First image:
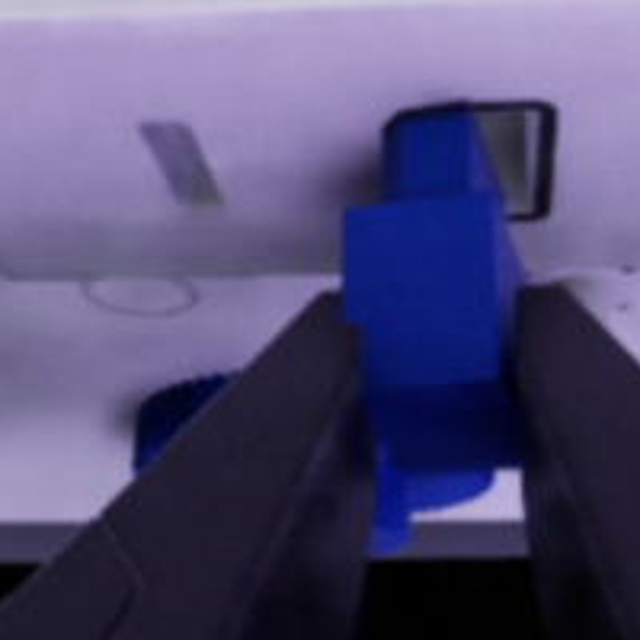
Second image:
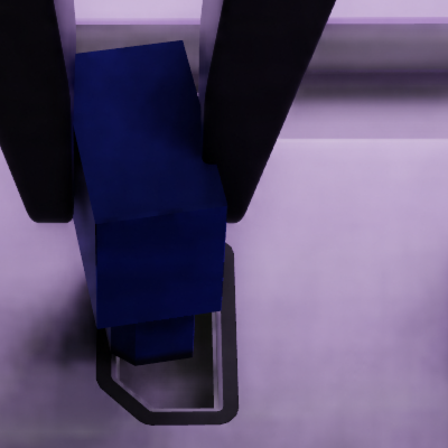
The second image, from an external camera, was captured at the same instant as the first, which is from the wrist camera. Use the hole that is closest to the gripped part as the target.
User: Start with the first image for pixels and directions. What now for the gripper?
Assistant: Tilt the gripped part's rear end 3° further from the camera, pivoting on its leading end. Shift the gripped part 2.9 mm to the right and 3.1 mm further from the camera. Then slide it straight in.
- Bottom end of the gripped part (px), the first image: [444, 158]
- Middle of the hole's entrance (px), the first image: [476, 167]
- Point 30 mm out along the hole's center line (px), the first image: [480, 486]
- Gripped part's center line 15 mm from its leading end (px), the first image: [447, 309]
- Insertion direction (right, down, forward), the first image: [0.01, -0.92, 0.38]
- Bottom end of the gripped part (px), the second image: [138, 298]
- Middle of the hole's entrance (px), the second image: [166, 328]
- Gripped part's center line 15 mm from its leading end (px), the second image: [139, 204]
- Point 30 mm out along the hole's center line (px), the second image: [166, 144]
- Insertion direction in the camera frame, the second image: [-0.02, 0.58, 0.81]
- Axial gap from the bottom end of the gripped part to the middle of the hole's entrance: 0.7 mm
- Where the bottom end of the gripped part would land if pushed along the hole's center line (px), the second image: [138, 302]
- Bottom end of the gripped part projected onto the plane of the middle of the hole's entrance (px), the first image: [444, 151]
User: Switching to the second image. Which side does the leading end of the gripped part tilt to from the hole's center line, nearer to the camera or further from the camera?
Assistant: Nearer
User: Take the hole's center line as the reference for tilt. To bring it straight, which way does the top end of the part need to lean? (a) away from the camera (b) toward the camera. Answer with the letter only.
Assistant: b
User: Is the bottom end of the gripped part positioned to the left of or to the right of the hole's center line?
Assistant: Left
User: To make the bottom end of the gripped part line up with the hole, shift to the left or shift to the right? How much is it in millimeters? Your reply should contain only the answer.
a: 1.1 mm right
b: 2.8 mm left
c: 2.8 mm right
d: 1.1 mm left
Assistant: c
